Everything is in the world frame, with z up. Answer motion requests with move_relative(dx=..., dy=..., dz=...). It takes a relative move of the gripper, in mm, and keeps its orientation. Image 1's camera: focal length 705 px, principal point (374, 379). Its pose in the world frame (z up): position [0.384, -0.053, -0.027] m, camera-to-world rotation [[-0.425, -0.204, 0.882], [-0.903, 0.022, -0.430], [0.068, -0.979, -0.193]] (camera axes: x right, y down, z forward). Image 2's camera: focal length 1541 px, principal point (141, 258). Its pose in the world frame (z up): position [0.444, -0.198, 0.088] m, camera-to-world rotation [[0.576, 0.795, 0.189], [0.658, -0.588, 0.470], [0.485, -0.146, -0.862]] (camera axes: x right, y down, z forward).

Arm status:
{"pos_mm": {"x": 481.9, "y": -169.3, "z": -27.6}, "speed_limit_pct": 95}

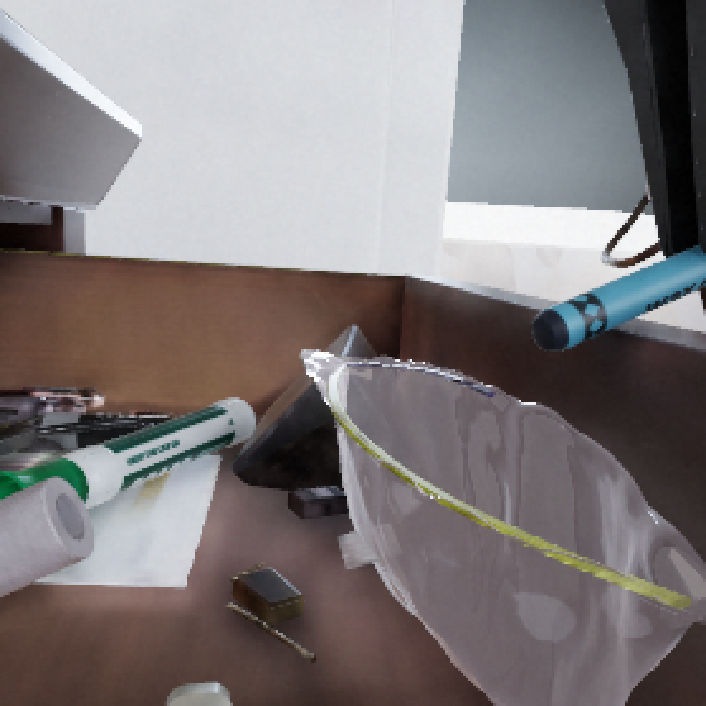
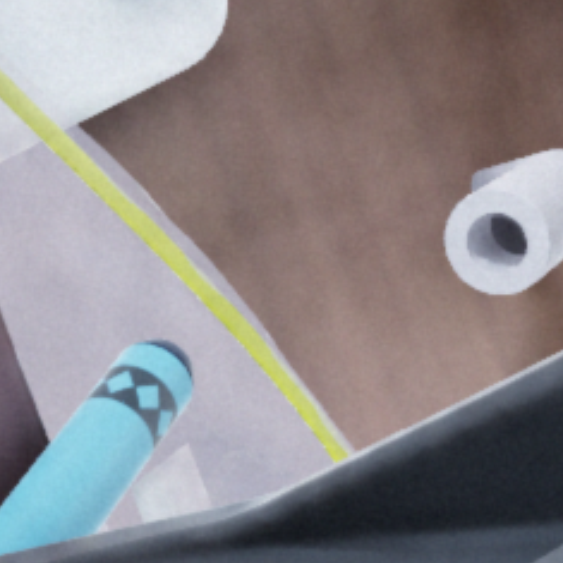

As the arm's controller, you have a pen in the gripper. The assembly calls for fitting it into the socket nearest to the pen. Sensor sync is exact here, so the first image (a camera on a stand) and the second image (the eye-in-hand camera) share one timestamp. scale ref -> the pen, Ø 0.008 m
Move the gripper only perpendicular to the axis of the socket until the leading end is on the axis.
move_relative(dx=8.8, dy=-1.6, dz=2.2)
